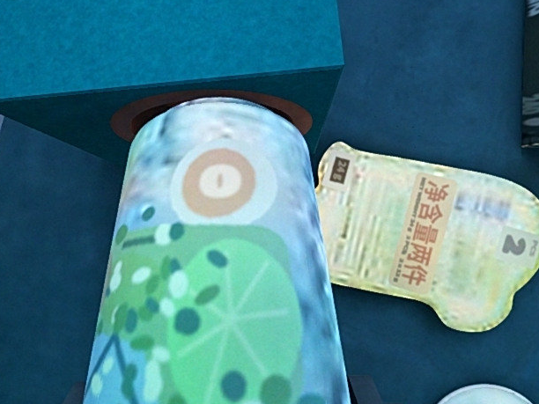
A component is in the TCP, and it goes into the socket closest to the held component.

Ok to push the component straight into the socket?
Not yet. Swing the component's back end 19 degrees away from the camera, pivoting on its leading end. Move the component 2.3 mm left and 16.2 mm away from the camera. Then slide it straight in.
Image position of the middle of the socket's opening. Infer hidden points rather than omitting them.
(213,131)
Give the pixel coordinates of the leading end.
(220,142)
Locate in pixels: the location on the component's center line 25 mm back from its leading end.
(219,213)
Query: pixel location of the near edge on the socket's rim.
(211,98)
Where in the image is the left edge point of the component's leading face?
(151,141)
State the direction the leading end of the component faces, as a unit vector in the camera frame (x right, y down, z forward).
[-0.02, -0.84, 0.54]
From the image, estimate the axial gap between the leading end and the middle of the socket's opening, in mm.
9.1
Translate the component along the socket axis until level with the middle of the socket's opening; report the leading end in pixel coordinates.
(219,116)
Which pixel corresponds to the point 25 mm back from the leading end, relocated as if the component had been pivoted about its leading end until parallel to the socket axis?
(221,219)
